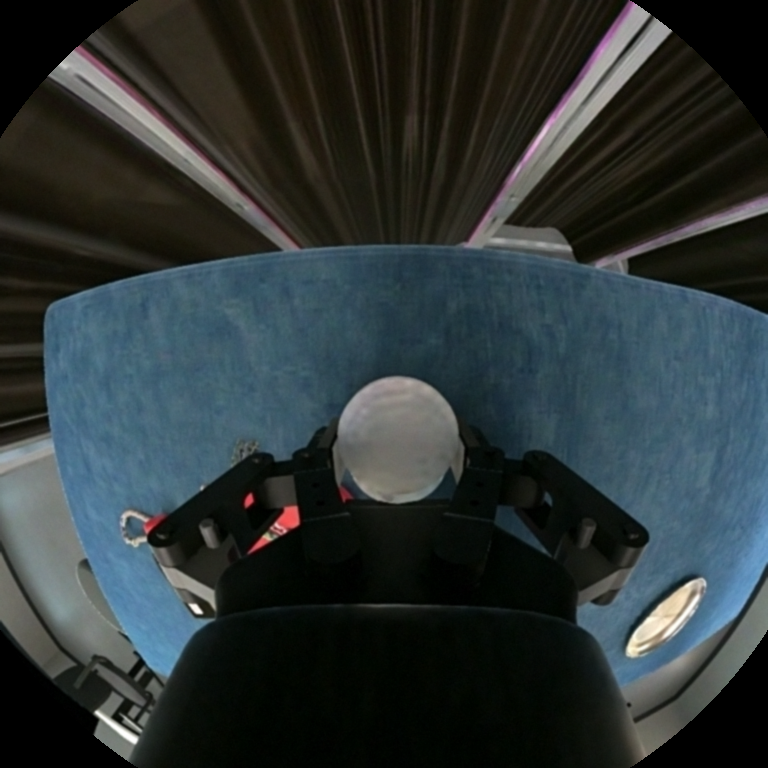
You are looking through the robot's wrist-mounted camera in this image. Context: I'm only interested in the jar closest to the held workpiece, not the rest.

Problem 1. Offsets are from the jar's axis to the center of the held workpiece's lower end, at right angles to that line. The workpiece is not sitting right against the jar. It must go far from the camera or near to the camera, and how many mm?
Far from the camera, by 15 mm.
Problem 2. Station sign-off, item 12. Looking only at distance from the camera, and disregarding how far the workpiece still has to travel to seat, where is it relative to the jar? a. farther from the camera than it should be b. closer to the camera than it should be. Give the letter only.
b
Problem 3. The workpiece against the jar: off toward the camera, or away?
toward the camera
